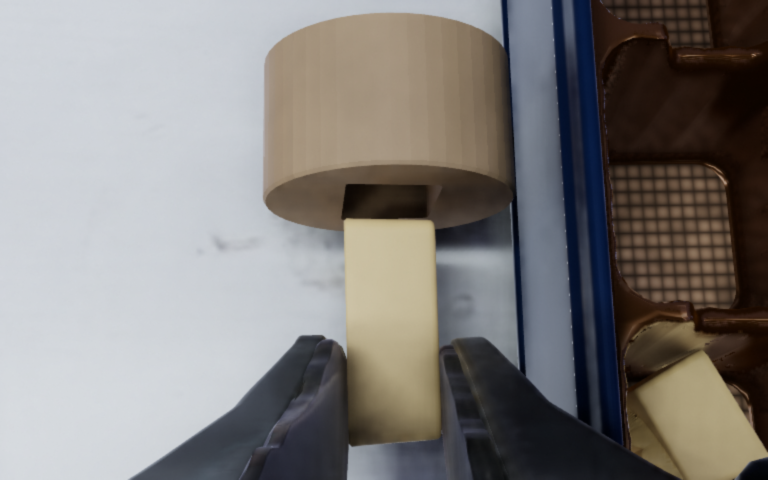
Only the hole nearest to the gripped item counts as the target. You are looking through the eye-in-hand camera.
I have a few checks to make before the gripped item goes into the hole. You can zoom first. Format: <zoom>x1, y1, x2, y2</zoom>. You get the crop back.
<zoom>220, 40, 660, 480</zoom>
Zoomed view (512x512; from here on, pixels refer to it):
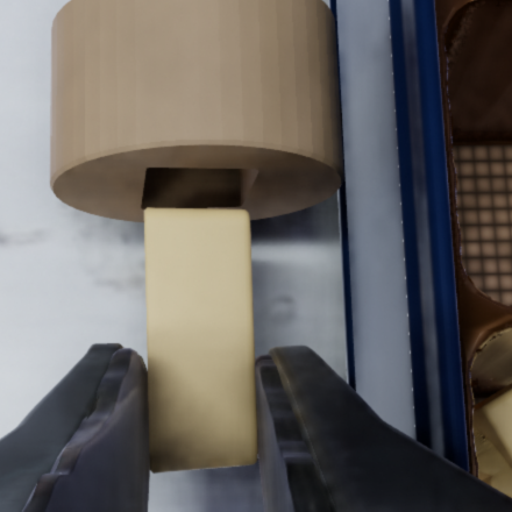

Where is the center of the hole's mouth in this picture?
(196, 189)

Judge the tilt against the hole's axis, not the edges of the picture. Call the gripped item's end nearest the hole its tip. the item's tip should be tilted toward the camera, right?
no

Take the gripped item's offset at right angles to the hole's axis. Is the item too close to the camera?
No.

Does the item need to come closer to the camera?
Yes.

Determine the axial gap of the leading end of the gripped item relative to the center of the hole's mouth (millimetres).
3.1 mm

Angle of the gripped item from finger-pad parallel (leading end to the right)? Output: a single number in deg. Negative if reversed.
0

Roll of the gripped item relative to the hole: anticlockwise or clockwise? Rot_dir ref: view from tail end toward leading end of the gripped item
Anticlockwise

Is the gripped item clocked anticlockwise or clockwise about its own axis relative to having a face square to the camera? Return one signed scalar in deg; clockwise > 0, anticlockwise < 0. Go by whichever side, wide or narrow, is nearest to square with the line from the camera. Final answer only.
1

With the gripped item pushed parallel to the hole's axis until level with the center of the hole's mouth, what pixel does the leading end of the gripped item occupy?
(195, 193)

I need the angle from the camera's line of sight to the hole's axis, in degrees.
74°

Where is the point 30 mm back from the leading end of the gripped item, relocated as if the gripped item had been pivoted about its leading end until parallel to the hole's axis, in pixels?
(200, 423)

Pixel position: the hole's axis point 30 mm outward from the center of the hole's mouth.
(201, 400)

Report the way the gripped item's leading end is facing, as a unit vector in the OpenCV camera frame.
[-0.03, -0.99, 0.11]

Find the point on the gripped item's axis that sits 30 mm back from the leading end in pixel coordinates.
(203, 423)

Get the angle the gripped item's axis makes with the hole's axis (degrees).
7°
